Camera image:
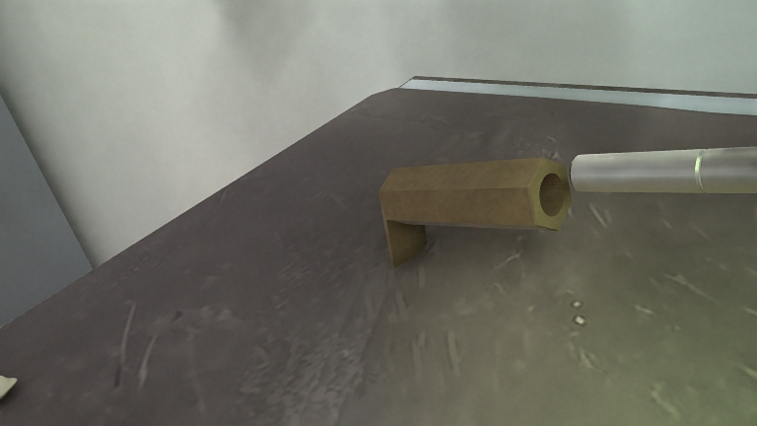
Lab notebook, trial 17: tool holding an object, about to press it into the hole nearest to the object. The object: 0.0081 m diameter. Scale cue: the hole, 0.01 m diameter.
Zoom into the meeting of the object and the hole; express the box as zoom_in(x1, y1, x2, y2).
zoom_in(490, 50, 720, 280)
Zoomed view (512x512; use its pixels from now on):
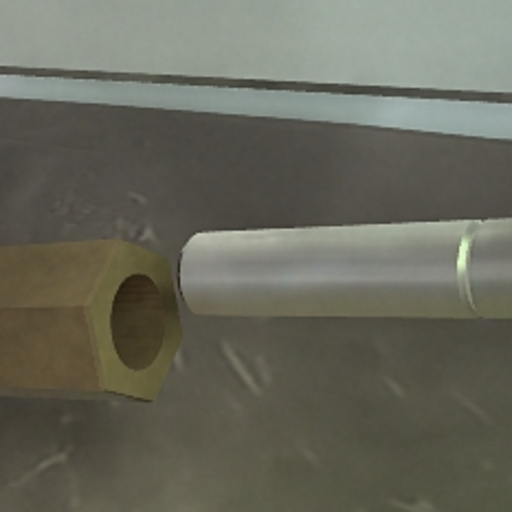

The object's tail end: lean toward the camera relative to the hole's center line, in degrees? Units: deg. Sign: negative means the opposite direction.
0

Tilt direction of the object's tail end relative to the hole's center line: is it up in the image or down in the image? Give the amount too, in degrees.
down, 1°

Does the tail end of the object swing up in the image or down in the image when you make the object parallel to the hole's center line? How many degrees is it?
up, 1°
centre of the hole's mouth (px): (138, 322)
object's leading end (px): (194, 274)
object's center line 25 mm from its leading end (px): (477, 268)
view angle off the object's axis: 61°
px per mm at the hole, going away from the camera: 5.5
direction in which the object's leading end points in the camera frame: [-0.65, -0.04, 0.76]

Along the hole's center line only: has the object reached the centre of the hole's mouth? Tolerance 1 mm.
no
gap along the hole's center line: 6.4 mm
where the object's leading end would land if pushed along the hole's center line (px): (137, 276)
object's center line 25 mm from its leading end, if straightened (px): (477, 261)
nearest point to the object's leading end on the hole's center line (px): (196, 321)
